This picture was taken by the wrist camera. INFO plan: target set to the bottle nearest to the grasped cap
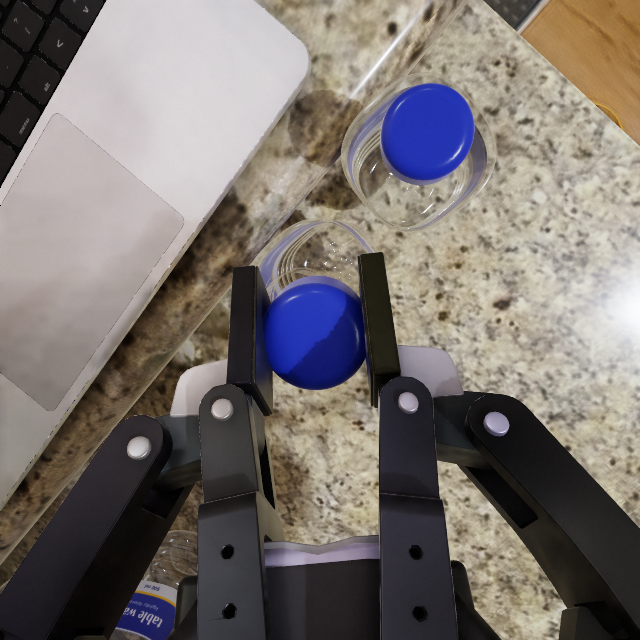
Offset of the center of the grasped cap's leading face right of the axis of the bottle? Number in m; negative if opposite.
+0.013
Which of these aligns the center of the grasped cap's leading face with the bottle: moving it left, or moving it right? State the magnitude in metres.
left, 0.013 m
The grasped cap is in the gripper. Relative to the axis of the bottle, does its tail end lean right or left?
right
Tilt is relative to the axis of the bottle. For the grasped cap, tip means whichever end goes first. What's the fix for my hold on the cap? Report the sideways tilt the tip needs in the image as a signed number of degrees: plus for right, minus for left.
6°
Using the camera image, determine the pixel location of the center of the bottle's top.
(294, 306)
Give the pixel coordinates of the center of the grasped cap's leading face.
(317, 325)
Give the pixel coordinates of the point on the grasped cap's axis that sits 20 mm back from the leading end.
(313, 341)
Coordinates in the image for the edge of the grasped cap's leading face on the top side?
(317, 275)
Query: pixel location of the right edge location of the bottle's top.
(328, 307)
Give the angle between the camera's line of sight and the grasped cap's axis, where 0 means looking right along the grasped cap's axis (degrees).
13 degrees
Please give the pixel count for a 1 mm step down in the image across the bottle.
2.6
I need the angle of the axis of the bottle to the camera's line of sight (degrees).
15 degrees
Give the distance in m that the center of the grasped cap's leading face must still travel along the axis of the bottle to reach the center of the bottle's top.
Unclear from nearly end-on: roughly 0.026 to 0.045 m. A look from the side would help.
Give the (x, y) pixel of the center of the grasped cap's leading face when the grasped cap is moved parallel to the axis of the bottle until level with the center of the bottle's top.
(329, 308)
